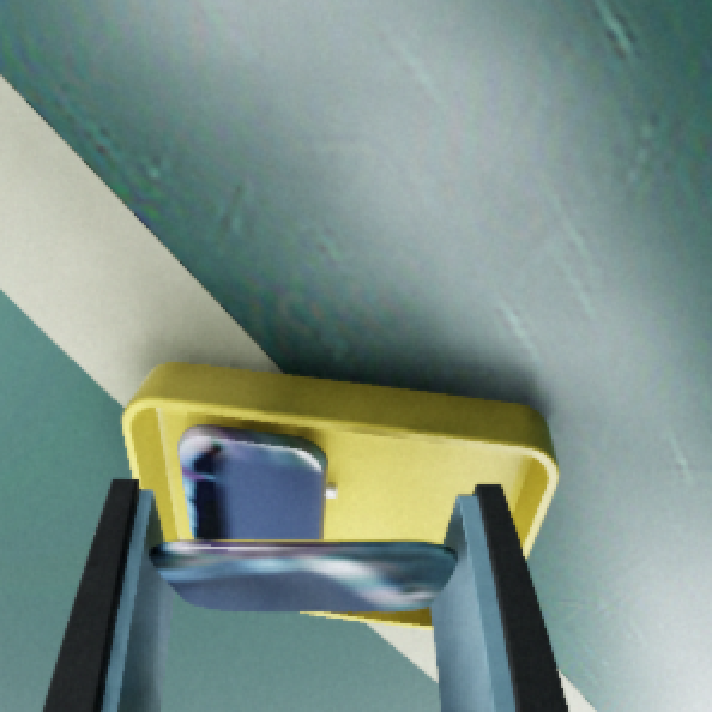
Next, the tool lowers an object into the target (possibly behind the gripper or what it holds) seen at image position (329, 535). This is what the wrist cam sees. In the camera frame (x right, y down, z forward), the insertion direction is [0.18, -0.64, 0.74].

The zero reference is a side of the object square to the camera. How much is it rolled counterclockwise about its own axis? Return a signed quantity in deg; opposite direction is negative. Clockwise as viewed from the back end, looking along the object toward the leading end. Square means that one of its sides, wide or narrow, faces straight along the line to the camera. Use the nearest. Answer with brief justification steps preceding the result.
Across its leading end, its midline runs from [171, 571] to [445, 572]
Square to the camera, that would run from [168, 569] to [443, 575]
So it's rolled about 4° counterclockwise
Answer: 4
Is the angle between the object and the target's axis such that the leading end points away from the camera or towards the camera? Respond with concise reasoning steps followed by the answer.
If it were straight, the object would be seen about 54° from end-on
It's seen about 74° from end-on
Its back end leans 74 - 54 = 20° away from the camera, so its leading end points towards the camera
Answer: Towards
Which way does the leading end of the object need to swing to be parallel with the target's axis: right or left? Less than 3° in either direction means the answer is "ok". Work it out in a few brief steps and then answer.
Leading end at [306, 574]
10 mm back along its center line: [304, 633]
If it were straight, that would be at [295, 625]
The difference has a component of 10.6 px right
At about 6.39 px/mm, that's 10.6 / 6.39 = 1.7 mm
Its back end leans asin(1.7 / 10) = 10° that way, so its leading end points left
Answer: Right
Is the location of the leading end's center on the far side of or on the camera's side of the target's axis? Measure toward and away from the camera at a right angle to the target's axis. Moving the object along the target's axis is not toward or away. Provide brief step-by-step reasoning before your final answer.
Leading end at [306, 574], target at [329, 535]
Gap along the axis ≈ 35.3 mm
Pushed straight in, it lands at [335, 431]
Its miss has a component of 103.1 px towards the camera
Scale that way ≈ 3.17 px/mm
Offset = 103.1 / 3.17 = 32.5 mm
Answer: Camera's side
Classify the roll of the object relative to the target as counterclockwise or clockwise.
Counterclockwise
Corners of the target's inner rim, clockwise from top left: [125, 401], [557, 457], [486, 633], [163, 585]
